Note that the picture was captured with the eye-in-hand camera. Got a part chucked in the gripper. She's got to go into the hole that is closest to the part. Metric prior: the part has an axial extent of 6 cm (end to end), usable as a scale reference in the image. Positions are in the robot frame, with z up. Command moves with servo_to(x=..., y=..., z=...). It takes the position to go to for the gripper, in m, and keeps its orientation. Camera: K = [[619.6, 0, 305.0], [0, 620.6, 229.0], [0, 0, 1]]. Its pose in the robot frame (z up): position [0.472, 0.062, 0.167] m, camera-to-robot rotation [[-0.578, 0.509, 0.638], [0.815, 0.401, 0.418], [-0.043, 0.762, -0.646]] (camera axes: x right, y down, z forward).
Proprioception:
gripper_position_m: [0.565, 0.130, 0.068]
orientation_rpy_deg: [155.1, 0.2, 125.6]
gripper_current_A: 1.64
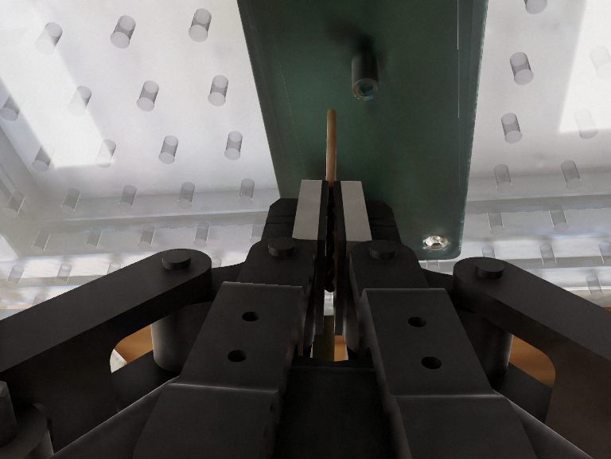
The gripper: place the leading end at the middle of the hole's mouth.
servo_to(x=0.560, y=0.139, z=0.056)
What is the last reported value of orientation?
[155.1, 0.2, 125.6]
